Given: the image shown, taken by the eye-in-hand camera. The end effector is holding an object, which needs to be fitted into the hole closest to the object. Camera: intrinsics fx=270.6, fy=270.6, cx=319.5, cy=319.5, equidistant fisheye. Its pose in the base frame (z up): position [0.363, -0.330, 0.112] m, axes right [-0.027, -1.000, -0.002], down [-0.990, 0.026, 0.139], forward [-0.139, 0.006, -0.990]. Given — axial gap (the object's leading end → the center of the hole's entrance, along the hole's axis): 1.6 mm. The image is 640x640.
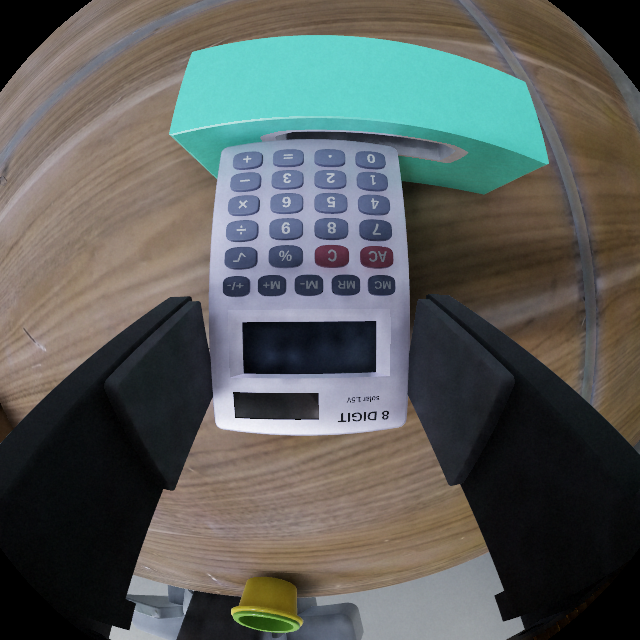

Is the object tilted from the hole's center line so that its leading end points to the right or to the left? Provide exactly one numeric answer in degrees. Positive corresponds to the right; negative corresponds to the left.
-1

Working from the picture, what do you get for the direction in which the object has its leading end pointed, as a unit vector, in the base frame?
[0.99, -0.02, -0.13]

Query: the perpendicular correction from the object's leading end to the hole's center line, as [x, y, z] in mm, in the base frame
[-0.7, -18.8, -0.8]

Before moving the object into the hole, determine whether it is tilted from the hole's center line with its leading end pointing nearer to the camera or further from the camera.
further

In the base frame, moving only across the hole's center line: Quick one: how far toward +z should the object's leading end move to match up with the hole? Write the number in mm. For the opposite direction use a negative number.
-0.8

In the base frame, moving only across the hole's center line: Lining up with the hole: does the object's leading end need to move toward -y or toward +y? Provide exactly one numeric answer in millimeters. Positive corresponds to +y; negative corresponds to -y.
-18.8

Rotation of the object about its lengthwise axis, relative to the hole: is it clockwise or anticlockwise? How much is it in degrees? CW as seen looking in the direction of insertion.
clockwise, 2 degrees

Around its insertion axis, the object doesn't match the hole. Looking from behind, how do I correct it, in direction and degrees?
Counter-clockwise by 2°

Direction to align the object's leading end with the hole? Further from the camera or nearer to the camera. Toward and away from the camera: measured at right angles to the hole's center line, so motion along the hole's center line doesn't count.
further

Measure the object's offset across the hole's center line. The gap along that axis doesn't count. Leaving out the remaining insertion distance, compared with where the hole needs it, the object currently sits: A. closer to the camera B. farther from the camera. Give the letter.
A

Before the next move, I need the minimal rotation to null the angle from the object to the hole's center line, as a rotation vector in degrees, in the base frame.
[0, -8, -1]
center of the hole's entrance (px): (368, 143)
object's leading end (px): (309, 143)
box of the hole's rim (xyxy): [275, 131, 455, 159]
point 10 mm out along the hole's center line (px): (369, 169)
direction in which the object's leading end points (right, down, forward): [-0.01, -1.00, -0.01]
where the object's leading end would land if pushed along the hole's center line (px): (309, 139)
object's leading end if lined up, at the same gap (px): (368, 147)
